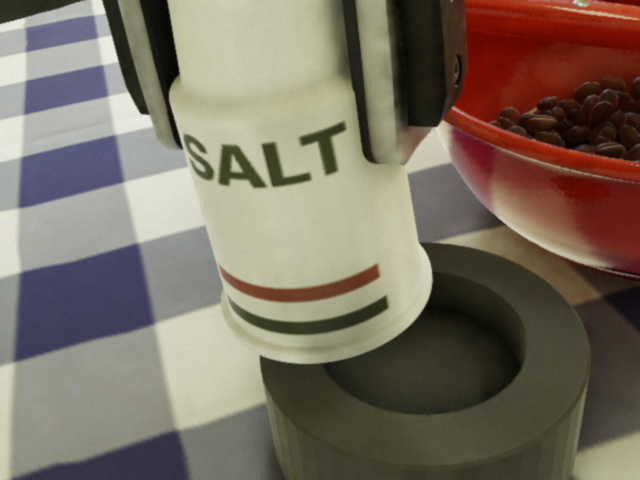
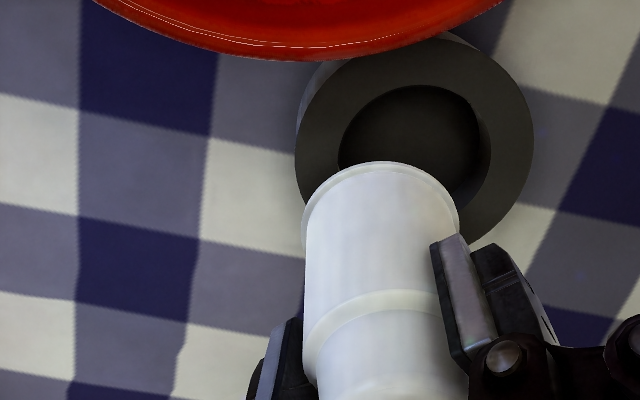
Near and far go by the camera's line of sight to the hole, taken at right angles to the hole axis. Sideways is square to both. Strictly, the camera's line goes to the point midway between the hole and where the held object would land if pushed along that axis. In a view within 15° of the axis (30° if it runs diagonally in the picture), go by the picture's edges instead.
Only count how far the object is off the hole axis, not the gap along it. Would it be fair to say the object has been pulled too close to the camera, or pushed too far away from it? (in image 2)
pushed
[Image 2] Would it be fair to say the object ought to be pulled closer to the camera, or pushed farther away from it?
pulled
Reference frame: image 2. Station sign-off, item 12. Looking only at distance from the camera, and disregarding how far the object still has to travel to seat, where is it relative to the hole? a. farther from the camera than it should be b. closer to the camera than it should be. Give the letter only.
a
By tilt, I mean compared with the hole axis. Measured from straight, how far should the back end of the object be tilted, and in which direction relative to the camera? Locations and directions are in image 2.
4°, toward the camera
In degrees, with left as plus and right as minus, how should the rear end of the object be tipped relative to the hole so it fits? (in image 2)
-4°
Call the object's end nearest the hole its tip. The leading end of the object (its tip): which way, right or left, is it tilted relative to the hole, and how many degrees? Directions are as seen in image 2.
Right, 4°
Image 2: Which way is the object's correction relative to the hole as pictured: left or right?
Right
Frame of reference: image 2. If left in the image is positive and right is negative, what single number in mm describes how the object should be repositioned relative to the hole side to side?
-16.2 mm
